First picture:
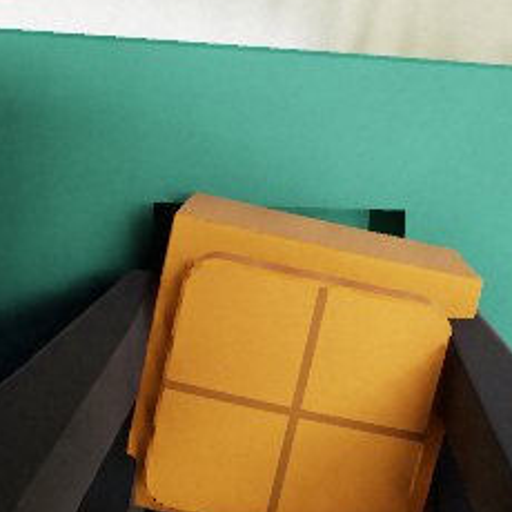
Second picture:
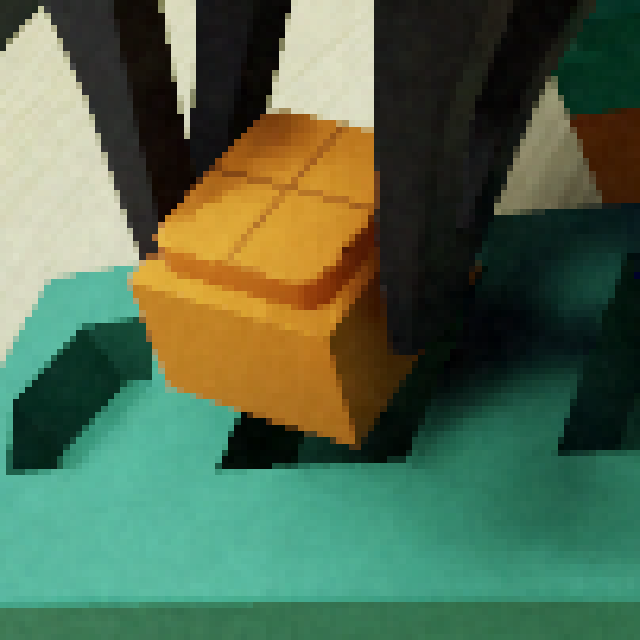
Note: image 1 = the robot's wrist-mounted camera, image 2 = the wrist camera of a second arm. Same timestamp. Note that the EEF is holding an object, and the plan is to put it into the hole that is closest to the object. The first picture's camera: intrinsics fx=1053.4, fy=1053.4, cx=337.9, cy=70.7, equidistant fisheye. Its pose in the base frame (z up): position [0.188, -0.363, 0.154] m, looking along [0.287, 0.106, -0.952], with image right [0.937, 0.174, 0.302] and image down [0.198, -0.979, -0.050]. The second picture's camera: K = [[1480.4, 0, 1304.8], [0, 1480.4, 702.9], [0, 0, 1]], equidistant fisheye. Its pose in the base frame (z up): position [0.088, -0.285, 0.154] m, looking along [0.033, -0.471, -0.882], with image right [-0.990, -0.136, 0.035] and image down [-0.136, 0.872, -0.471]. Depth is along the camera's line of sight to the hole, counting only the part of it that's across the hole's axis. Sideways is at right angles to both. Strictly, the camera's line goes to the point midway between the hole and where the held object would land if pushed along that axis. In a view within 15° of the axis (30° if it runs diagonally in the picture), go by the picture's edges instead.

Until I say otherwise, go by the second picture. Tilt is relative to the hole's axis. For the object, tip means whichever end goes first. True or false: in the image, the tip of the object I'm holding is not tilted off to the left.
False
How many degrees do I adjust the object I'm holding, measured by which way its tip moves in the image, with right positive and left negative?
13°
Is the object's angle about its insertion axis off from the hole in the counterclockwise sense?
No.
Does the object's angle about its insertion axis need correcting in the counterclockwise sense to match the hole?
Yes.
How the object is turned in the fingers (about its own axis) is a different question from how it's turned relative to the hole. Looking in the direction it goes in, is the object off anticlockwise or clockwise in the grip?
clockwise
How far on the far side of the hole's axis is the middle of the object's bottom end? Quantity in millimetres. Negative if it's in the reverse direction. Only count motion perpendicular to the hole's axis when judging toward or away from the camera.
0
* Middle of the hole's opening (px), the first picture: [277, 336]
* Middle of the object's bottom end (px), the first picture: [296, 349]
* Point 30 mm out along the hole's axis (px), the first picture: [353, 393]
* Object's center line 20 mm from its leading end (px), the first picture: [295, 400]
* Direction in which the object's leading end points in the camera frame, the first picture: [-0.03, 0.00, 1.00]
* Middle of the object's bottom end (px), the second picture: [323, 327]
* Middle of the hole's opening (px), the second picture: [348, 365]
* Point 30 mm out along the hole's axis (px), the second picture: [247, 206]
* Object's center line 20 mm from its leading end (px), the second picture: [294, 212]
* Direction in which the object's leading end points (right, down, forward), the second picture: [-0.30, 0.50, 0.81]
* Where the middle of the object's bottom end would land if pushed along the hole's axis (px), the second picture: [347, 364]
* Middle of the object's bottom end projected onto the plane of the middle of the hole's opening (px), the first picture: [280, 337]
